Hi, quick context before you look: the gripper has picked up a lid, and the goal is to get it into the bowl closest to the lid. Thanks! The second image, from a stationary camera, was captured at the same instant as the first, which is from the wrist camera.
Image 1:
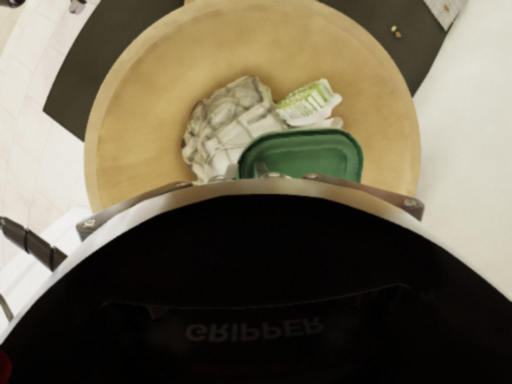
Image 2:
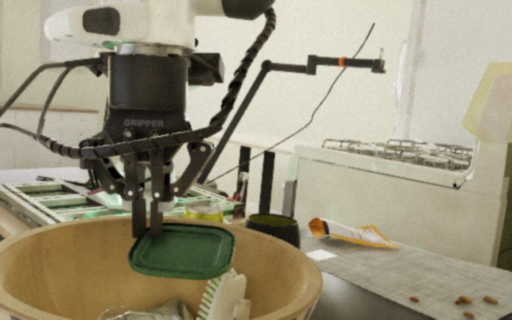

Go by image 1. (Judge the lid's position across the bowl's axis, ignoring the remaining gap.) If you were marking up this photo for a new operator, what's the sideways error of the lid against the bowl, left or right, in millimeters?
Right, 19.6 mm

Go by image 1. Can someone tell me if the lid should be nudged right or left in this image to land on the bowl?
It should be nudged left.

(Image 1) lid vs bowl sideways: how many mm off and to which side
19.6 mm, right

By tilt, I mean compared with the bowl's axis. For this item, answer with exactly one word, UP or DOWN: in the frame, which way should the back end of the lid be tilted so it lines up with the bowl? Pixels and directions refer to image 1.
UP

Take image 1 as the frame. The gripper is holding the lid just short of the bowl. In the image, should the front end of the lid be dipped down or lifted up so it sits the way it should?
down
